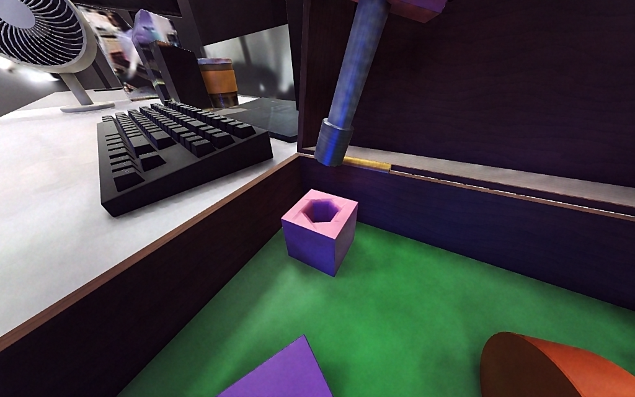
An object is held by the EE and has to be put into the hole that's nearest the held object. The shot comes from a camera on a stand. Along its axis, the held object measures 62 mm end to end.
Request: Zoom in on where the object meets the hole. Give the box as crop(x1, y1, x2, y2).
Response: crop(200, 0, 490, 290)
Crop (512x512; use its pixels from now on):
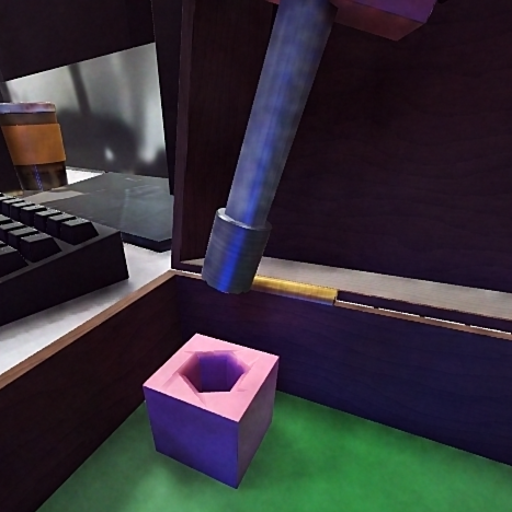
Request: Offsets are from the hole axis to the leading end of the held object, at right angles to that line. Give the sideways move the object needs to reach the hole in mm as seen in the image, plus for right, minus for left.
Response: -3.3 mm
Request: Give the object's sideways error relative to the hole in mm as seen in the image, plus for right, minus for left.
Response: +3.3 mm
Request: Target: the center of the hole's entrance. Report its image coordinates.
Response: (213, 369)
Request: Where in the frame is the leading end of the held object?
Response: (225, 281)
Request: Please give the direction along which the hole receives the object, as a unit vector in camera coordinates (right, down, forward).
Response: [0.04, 0.81, 0.59]
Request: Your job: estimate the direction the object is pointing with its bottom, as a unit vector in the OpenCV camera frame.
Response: [-0.23, 0.77, 0.59]
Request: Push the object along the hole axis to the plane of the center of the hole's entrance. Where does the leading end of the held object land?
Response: (226, 362)
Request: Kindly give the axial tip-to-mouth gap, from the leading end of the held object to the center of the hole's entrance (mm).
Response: 22.7
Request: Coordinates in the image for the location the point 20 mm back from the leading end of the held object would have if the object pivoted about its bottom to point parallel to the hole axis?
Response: (225, 181)
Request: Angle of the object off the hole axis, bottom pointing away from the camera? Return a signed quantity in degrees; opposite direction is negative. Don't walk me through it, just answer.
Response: +1
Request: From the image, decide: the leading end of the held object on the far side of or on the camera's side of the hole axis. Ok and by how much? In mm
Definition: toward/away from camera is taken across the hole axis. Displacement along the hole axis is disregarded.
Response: 3.1 mm to the far side
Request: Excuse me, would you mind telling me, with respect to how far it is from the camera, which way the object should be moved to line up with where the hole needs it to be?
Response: Nearer the camera
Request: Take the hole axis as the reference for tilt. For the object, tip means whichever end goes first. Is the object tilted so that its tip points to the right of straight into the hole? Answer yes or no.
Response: no
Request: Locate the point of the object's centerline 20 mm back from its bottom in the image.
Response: (254, 185)
